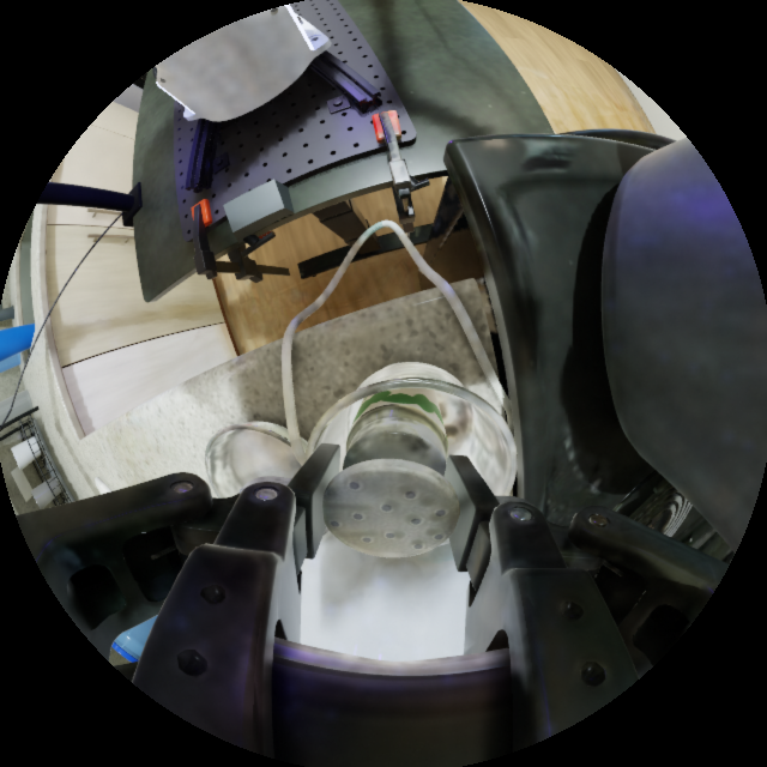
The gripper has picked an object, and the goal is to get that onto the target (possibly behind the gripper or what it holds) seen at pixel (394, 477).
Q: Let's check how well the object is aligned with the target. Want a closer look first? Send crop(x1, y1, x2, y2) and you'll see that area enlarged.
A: crop(230, 330, 540, 640)
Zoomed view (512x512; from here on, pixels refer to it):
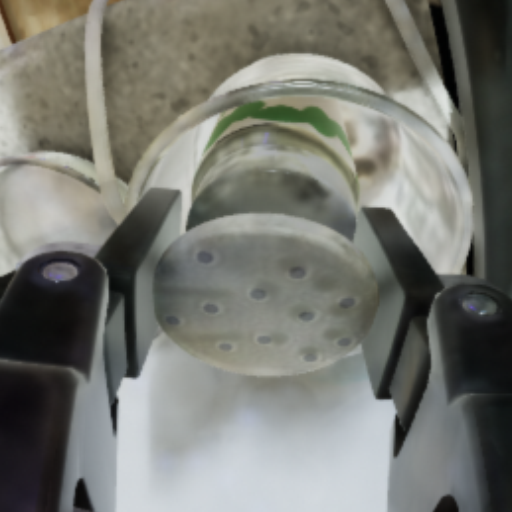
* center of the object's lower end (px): [264, 297]
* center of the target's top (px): [271, 244]
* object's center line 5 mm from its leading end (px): [263, 318]
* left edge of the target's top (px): [184, 234]
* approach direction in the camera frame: [0.09, -0.30, 0.95]
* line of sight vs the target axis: 37.9 degrees
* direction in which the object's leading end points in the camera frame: [0.07, -0.35, 0.93]
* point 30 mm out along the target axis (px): [260, 342]
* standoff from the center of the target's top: 26.0 mm
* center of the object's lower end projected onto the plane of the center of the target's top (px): [272, 216]
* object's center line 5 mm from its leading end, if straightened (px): [262, 317]

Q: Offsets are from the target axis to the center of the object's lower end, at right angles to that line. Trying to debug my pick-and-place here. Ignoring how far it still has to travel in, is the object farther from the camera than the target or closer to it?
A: Closer

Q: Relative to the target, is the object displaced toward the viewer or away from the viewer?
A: Toward the viewer

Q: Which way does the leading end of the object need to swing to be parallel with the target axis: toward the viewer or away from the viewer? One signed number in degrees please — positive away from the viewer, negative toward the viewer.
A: 2.5

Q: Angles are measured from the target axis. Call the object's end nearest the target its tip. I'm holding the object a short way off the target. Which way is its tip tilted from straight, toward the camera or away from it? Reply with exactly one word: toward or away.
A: toward
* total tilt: 2.9 degrees
